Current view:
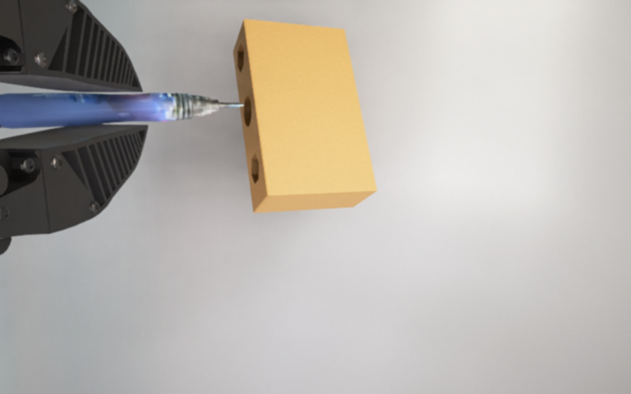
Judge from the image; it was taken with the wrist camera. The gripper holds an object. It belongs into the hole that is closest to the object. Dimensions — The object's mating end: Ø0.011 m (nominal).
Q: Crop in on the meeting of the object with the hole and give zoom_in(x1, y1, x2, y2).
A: zoom_in(120, 20, 290, 190)
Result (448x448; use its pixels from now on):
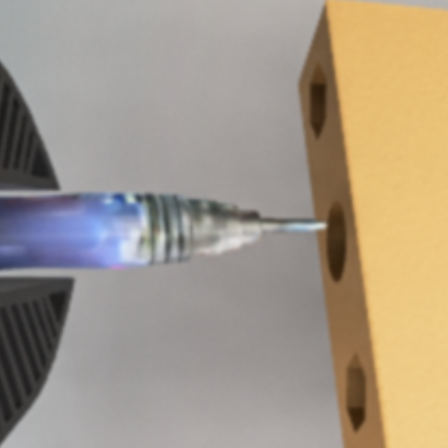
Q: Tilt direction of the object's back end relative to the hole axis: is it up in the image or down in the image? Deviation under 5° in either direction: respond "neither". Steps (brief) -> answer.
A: Leading end at [326, 224]
30 mm back along its center line: [132, 229]
If it were straight, that would be at [131, 219]
The difference has a component of 10.8 px down in the image
At about 6.78 px/mm, that's 10.8 / 6.78 = 1.6 mm
Its back end leans asin(1.6 / 30) = 3° that way, so its leading end points up in the image
Answer: neither
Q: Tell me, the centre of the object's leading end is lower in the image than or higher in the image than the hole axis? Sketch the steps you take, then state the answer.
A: Leading end at [326, 224], hole at [336, 241]
Gap along the axis ≈ 3.4 mm
Pushed straight in, it lands at [347, 225]
Its miss has a component of 16.6 px up in the image
Scale that way ≈ 6.21 px/mm
Offset = 16.6 / 6.21 = 2.7 mm
Answer: higher
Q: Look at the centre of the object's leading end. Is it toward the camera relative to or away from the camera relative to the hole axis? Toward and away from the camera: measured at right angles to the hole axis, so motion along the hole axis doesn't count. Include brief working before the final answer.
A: Leading end at [326, 224], hole at [336, 241]
Gap along the axis ≈ 3.4 mm
Pushed straight in, it lands at [347, 225]
Its miss has a component of 11.2 px toward the camera
Scale that way ≈ 1.54 px/mm
Offset = 11.2 / 1.54 = 7.3 mm
Answer: toward
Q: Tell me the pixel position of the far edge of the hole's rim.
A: [326, 241]
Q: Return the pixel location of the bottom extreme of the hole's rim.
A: [336, 282]
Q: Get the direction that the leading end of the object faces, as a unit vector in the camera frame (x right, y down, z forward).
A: [0.91, -0.11, 0.41]
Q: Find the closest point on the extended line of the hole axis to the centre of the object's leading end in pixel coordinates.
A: [316, 241]
